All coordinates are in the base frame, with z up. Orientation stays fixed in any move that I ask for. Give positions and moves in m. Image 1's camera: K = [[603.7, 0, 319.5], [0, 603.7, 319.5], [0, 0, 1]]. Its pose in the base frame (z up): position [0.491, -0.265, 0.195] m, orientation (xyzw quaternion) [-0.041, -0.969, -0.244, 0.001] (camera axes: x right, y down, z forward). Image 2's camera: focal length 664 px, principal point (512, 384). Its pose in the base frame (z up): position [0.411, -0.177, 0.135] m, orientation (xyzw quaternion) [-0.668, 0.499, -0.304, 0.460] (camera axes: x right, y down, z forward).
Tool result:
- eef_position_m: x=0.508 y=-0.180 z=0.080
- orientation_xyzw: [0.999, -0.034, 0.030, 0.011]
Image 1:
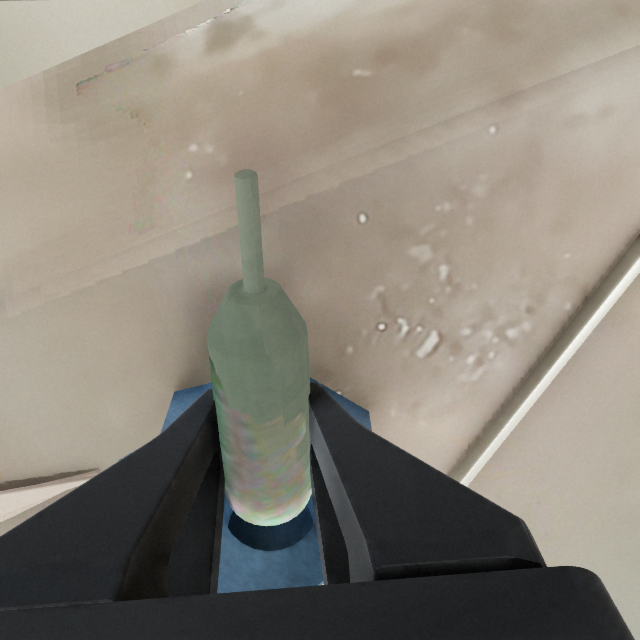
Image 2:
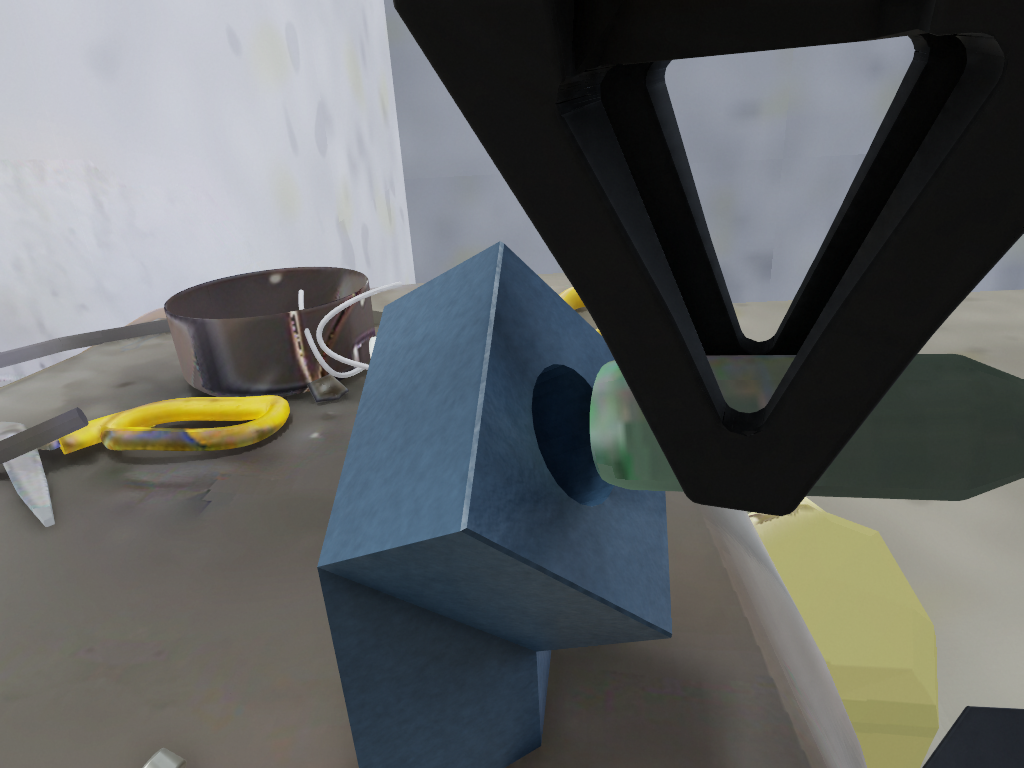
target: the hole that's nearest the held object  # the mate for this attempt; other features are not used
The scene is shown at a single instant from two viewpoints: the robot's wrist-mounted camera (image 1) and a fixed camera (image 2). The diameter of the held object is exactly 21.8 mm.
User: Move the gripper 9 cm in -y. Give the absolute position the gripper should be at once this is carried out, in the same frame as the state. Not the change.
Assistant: x=0.508 y=-0.270 z=0.080
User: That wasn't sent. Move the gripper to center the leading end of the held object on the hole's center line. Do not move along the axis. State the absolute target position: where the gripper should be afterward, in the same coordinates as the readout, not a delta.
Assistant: x=0.508 y=-0.180 z=0.080
